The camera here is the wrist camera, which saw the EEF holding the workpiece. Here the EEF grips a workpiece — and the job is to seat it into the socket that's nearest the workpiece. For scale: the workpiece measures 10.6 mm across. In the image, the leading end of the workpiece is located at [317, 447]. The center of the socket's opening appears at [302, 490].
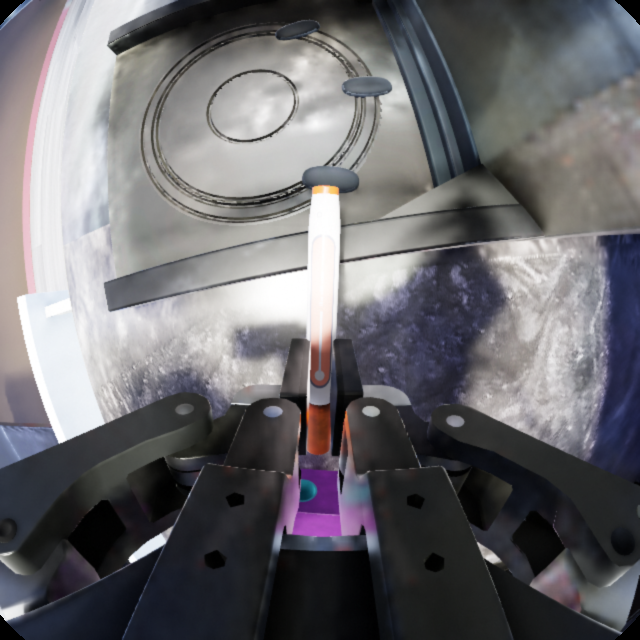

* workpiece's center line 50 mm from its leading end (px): [321, 331]
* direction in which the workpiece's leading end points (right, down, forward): [-0.03, 0.96, 0.28]
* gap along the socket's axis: 25 mm
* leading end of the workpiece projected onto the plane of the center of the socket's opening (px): [317, 484]

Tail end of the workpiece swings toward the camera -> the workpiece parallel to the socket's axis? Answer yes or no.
yes

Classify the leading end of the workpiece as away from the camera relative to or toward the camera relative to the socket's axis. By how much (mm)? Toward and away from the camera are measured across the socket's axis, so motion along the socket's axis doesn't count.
away, 4 mm

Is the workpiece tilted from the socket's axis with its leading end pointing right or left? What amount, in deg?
left, 1°

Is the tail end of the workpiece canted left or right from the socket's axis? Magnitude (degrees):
right, 1°

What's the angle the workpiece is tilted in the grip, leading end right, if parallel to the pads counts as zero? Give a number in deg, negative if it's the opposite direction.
0
